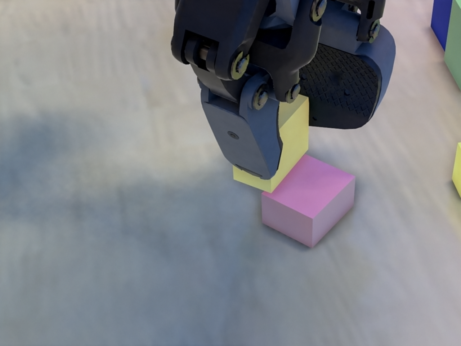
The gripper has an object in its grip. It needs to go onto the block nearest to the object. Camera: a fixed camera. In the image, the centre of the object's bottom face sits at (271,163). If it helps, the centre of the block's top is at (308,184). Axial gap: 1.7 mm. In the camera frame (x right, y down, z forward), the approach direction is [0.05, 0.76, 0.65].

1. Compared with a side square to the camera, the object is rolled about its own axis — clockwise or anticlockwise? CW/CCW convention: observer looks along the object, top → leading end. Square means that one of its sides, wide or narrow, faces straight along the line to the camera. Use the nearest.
clockwise

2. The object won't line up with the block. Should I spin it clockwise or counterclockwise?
Spin it 7° clockwise.

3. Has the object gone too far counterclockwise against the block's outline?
Yes

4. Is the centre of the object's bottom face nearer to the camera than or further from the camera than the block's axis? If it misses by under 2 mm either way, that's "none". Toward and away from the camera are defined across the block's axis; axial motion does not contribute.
further

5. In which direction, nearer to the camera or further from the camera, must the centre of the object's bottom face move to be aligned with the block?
nearer

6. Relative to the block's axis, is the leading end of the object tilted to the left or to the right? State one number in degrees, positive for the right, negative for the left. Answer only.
0
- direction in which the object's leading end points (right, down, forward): [0.05, 0.76, 0.65]
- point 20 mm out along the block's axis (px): (309,144)
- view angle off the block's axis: 48 degrees
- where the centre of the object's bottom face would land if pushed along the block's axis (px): (271,167)
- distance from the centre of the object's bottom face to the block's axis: 18.0 mm
